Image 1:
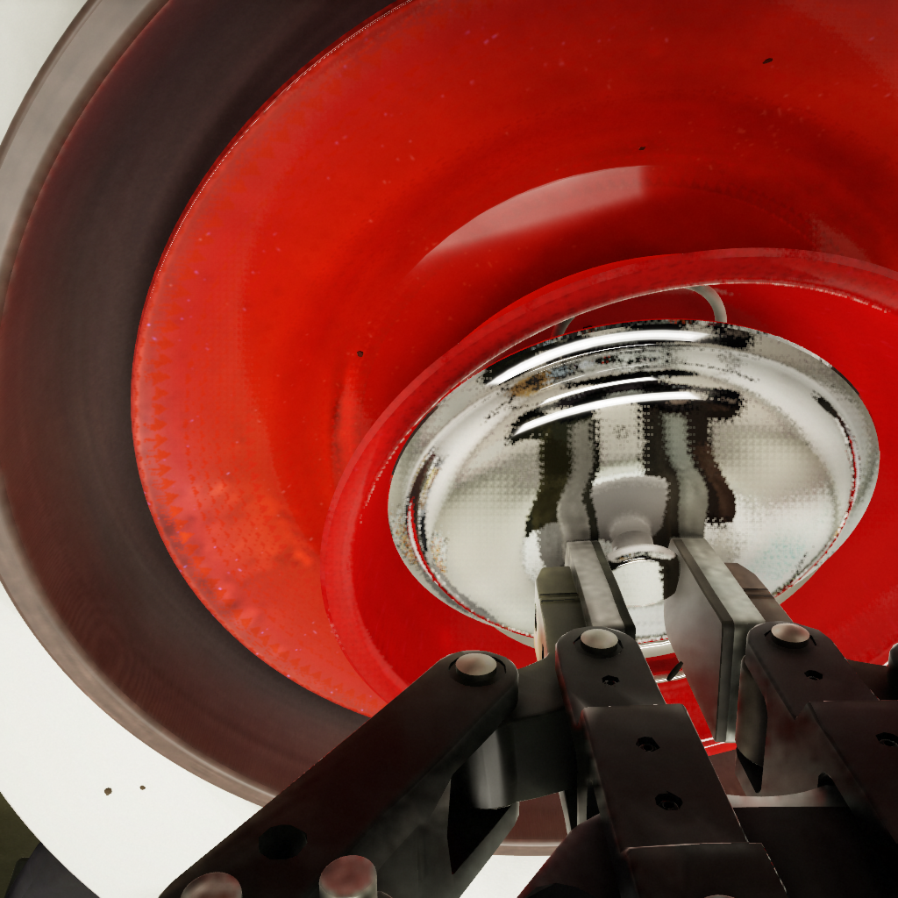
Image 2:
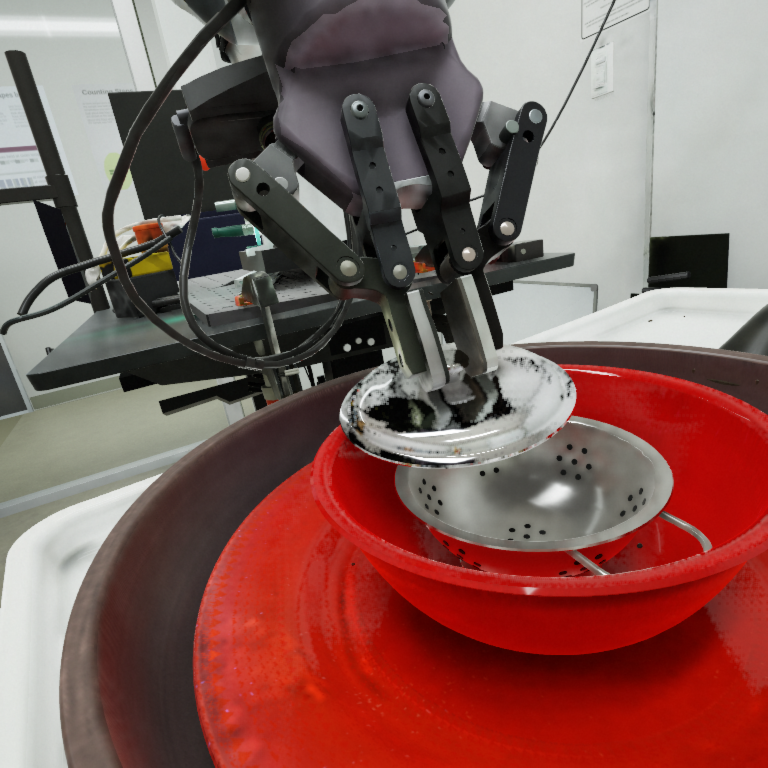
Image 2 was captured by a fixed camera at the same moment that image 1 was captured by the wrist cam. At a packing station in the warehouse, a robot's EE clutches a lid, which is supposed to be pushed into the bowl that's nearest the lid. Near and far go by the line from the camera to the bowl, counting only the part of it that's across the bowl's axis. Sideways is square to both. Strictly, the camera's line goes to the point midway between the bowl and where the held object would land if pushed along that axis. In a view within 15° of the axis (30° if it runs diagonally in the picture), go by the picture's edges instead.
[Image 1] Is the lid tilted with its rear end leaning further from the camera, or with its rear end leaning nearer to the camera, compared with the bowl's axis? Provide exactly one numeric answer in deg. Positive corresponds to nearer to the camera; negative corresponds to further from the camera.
-6
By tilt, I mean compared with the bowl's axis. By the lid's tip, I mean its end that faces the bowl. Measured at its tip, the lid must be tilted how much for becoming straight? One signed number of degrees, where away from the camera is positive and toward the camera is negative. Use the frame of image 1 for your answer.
+6°
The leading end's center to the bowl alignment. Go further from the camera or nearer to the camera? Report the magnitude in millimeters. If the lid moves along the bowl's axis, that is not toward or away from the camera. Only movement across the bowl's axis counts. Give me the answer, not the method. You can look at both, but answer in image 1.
further, 33.3 mm
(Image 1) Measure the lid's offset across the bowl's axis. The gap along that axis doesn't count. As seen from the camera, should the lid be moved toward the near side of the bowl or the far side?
far
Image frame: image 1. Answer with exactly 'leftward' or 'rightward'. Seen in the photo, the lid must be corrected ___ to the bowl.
rightward
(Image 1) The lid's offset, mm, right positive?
-4.3 mm
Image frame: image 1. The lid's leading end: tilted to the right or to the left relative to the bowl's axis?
right
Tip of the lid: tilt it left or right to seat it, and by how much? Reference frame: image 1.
Left by 6°
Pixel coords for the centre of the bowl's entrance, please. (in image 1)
[670, 574]
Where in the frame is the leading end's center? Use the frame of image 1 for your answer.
[625, 509]
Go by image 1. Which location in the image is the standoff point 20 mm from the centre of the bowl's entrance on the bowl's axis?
[695, 641]
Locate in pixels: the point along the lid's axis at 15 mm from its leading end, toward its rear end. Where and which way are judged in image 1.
[637, 569]
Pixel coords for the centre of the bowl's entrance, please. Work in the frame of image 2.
[524, 432]
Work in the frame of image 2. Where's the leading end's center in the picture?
[452, 396]
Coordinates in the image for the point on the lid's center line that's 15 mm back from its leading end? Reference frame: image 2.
[448, 364]
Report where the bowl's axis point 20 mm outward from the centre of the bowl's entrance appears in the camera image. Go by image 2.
[521, 382]
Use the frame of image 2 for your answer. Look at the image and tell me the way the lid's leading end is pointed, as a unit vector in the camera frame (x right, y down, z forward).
[0.18, 0.88, 0.45]
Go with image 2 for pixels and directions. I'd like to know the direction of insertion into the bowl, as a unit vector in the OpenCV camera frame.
[0.15, 0.94, 0.32]
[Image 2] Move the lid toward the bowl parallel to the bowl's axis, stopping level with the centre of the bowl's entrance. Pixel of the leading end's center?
[455, 415]
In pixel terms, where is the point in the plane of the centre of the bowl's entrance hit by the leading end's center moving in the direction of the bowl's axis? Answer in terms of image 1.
[615, 481]
